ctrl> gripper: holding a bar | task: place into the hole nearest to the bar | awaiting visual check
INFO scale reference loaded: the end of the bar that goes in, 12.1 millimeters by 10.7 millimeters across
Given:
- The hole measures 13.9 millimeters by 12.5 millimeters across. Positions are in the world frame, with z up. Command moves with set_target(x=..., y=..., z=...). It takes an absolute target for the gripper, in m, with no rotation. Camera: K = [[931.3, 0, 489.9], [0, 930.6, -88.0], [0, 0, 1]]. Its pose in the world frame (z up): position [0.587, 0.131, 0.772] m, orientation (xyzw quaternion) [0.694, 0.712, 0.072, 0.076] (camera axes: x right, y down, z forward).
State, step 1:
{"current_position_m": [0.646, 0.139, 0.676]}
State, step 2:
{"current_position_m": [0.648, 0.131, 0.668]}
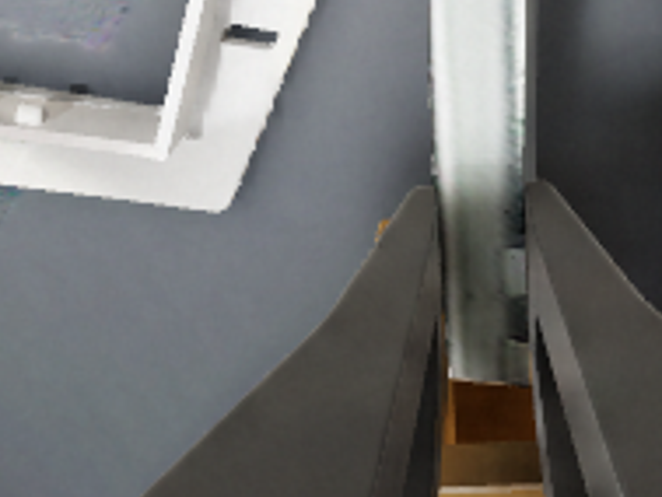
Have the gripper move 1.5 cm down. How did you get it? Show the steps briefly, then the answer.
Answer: Now at [0.648, 0.131, 0.668]
Move by [0.000, 0.000, -0.015]
x: 0.648 + 0.000 = 0.648
y: 0.131 + 0.000 = 0.131
z: 0.668 - 0.015 = 0.653
=> set_target(x=0.648, y=0.131, z=0.653)

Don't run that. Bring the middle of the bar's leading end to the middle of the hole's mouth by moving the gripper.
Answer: set_target(x=0.651, y=0.131, z=0.672)
